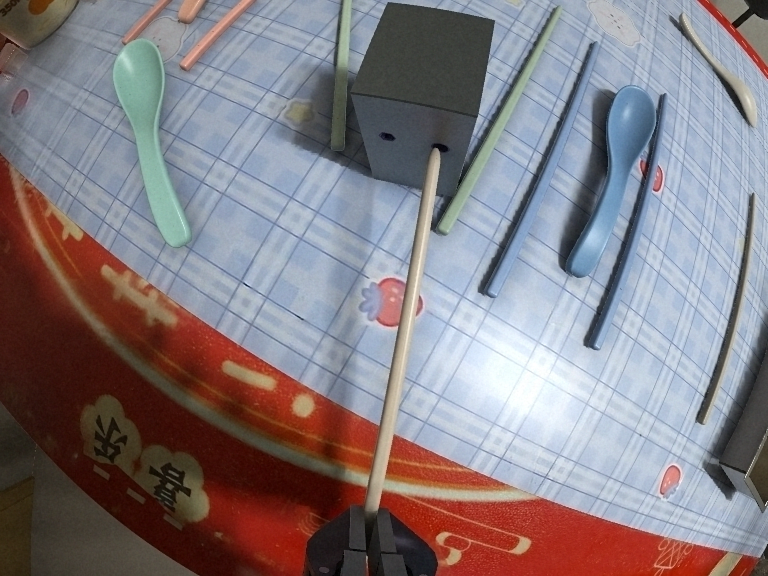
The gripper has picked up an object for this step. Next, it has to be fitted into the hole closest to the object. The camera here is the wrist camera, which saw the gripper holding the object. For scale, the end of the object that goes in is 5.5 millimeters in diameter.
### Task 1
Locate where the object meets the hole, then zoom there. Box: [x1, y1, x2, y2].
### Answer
[400, 110, 500, 210]
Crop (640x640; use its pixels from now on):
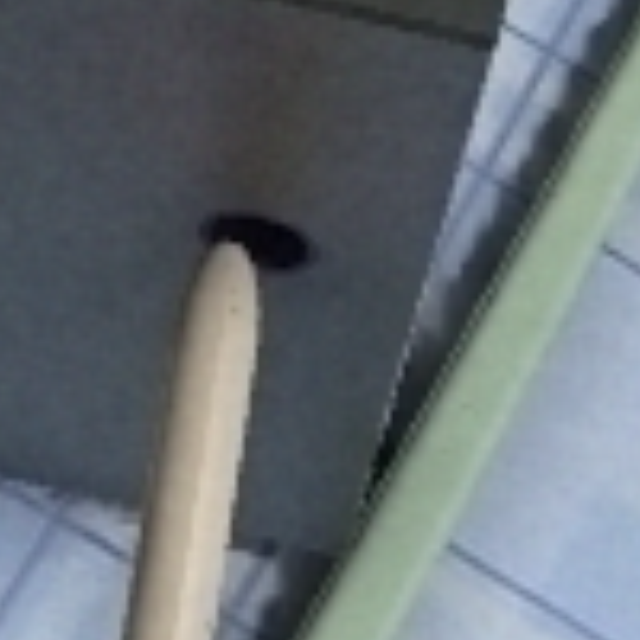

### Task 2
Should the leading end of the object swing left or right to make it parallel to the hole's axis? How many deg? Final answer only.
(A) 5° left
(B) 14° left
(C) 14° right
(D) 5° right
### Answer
D

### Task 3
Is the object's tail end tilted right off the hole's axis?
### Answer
Yes

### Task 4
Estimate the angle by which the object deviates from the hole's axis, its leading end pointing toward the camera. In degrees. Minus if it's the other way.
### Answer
7

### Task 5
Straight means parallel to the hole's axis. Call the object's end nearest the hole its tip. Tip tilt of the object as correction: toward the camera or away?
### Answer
As correction, the tip should be tilted 7° away from the camera.

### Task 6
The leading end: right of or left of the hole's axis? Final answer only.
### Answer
Left

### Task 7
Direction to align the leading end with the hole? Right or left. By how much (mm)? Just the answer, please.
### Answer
Right, 1.7 mm
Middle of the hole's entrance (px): (258, 242)
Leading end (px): (229, 242)
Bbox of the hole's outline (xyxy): [208, 215, 308, 268]
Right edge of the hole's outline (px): (308, 255)
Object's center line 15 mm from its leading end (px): (194, 467)
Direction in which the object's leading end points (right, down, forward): [0.17, -0.98, -0.04]
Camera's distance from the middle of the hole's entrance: 14.8 cm
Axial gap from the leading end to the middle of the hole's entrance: 0.3 mm
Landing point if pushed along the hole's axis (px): (230, 238)
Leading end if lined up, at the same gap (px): (257, 246)
